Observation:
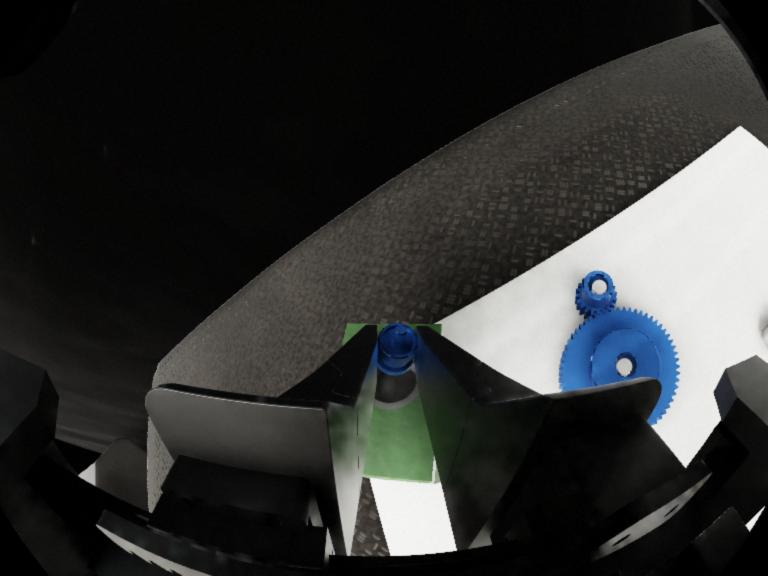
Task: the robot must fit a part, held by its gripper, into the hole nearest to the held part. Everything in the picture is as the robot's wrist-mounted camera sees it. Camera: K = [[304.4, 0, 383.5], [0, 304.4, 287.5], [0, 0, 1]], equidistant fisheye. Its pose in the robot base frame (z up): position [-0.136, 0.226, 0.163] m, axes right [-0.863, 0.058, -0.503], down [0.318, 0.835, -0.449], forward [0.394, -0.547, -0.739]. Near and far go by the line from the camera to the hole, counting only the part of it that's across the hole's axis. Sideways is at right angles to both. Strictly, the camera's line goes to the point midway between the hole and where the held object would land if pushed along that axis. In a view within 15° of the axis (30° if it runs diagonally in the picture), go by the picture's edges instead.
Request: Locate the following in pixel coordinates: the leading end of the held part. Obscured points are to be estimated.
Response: (393, 357)

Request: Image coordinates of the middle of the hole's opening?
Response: (390, 377)

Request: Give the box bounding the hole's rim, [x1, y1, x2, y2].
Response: [364, 353, 417, 403]

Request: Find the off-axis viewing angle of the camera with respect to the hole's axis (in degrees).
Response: 23

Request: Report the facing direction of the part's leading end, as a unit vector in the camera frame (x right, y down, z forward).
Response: [-0.07, 0.59, 0.81]

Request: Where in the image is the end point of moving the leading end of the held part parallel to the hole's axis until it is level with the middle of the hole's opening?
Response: (396, 363)

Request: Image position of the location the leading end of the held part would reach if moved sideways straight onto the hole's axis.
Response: (388, 372)

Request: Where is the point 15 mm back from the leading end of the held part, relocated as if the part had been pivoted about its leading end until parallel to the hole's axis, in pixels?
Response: (386, 339)

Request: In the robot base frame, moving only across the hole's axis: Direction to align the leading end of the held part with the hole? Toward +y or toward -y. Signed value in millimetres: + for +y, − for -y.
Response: 5.6

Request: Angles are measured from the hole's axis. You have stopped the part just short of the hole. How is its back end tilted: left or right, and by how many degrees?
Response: Right, 14°

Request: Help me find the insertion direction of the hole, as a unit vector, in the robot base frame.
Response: [0.33, 0.10, -0.94]

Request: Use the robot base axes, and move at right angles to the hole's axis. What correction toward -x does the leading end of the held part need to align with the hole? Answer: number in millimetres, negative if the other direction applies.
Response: -2.2

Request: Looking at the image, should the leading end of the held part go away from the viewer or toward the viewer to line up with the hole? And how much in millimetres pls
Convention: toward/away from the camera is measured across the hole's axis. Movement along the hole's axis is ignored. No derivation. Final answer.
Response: 4.5 mm toward

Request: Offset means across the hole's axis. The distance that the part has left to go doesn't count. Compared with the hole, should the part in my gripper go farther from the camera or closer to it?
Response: It should go closer to the camera.

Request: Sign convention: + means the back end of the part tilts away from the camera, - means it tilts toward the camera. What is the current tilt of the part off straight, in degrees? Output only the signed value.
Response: -8

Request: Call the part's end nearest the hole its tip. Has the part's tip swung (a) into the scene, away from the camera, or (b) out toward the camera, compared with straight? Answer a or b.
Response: a

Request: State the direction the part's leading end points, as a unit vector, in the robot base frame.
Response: [0.57, 0.05, -0.82]
